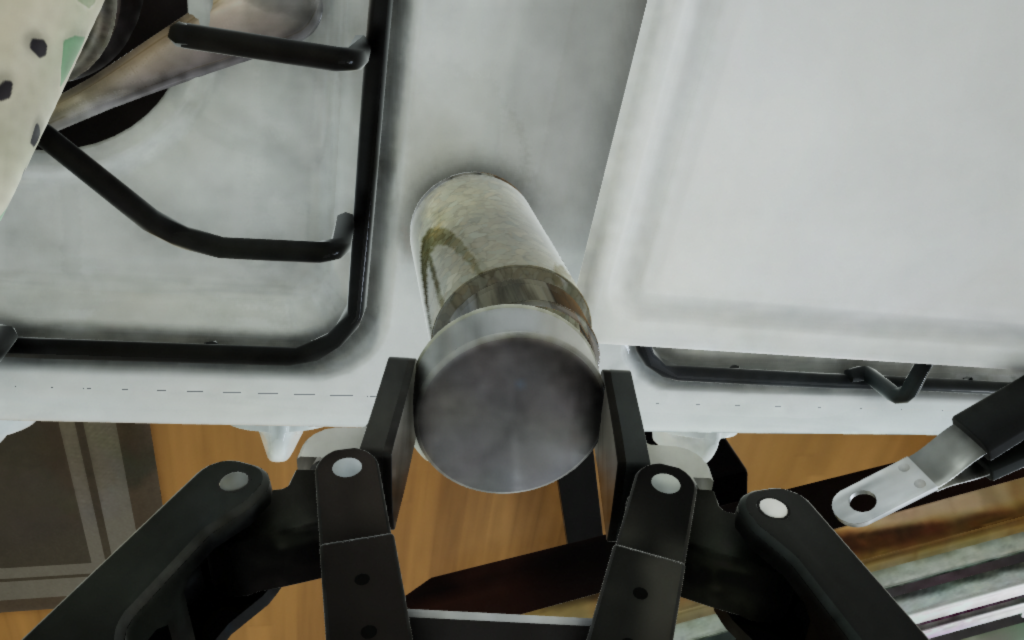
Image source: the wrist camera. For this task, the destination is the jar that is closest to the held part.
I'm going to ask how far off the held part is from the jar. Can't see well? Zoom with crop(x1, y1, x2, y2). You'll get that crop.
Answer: crop(370, 210, 680, 520)
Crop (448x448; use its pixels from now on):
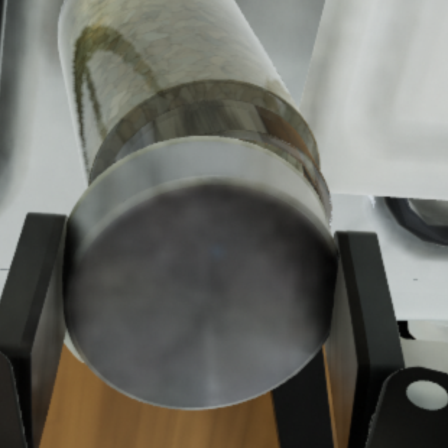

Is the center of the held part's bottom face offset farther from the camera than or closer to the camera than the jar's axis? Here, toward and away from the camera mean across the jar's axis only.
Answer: Farther

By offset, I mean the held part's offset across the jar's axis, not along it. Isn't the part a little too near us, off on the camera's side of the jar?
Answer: No

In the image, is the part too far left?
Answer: Yes

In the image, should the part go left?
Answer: No

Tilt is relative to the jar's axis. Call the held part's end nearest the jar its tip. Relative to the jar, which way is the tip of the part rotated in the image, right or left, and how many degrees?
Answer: Right, 3.5 degrees

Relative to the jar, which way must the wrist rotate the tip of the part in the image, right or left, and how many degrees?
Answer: Left, 3.5 degrees

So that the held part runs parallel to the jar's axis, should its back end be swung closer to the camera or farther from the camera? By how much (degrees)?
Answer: Farther, 2.9°

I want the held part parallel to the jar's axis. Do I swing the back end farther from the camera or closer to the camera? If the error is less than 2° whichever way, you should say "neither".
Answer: Farther
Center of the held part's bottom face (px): (195, 255)
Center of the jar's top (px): (223, 230)
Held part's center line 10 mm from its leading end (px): (203, 289)
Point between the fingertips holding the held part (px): (200, 259)
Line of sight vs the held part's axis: 33.6°
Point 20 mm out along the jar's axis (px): (250, 301)
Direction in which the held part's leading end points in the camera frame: [-0.12, -0.47, 0.88]
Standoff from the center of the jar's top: 3 mm
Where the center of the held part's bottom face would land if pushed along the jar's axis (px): (192, 245)
